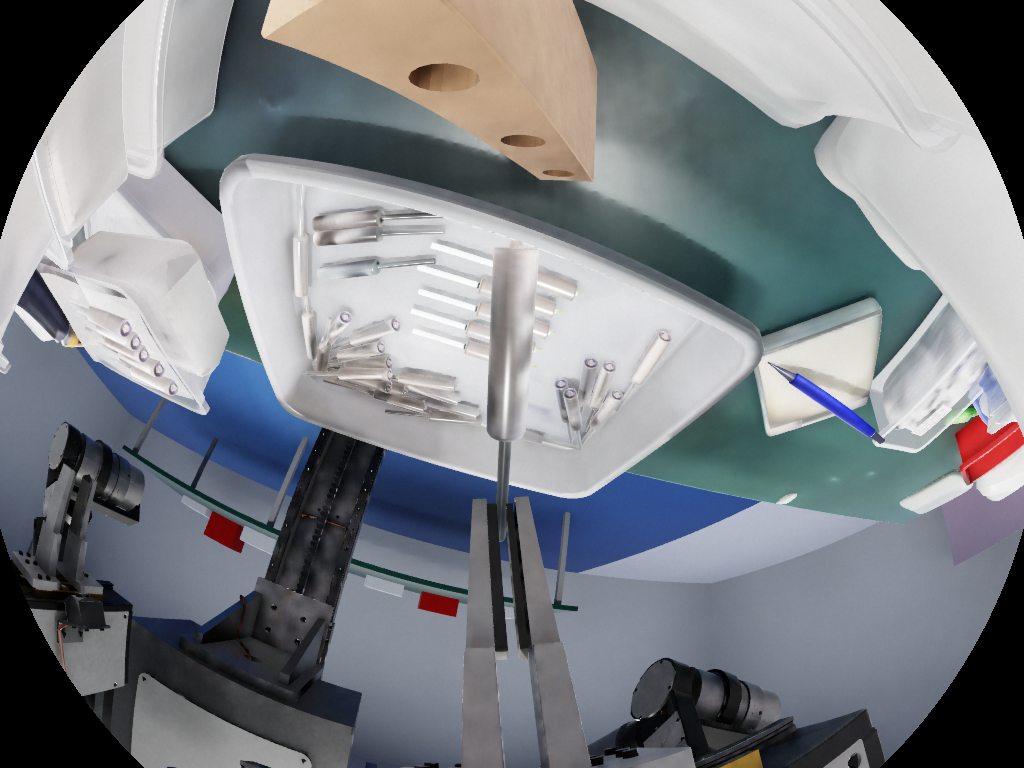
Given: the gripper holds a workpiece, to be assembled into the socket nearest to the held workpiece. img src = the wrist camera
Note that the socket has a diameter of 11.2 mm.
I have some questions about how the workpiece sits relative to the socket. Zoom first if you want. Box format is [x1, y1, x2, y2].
[260, 0, 660, 400]
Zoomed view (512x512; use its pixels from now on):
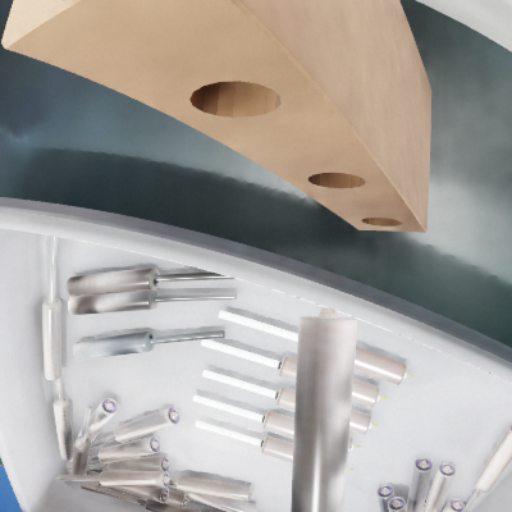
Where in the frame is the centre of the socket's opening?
(336,180)
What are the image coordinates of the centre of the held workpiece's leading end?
(328,307)
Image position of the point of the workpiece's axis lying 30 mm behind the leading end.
(319,465)
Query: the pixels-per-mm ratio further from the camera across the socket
1.4
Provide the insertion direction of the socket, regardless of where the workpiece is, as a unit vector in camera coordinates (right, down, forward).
[0.05, -0.93, -0.36]
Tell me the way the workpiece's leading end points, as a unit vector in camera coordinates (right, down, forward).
[0.06, -0.93, -0.37]
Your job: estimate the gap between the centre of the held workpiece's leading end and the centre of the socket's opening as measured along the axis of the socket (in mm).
26.5 mm
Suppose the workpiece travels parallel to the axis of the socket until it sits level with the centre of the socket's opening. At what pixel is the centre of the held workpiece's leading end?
(336,167)
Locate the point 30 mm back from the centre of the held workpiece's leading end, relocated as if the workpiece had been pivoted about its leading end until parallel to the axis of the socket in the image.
(320,466)
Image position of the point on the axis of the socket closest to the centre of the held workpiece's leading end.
(329,308)
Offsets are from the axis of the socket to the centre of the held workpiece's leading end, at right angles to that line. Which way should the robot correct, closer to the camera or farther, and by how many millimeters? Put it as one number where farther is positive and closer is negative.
+8.8 mm
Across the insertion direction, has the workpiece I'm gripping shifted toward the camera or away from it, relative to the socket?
It has shifted toward the camera.
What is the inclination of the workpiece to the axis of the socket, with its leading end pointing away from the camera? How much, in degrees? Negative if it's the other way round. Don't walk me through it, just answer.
-1
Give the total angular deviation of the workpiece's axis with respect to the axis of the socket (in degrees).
1°
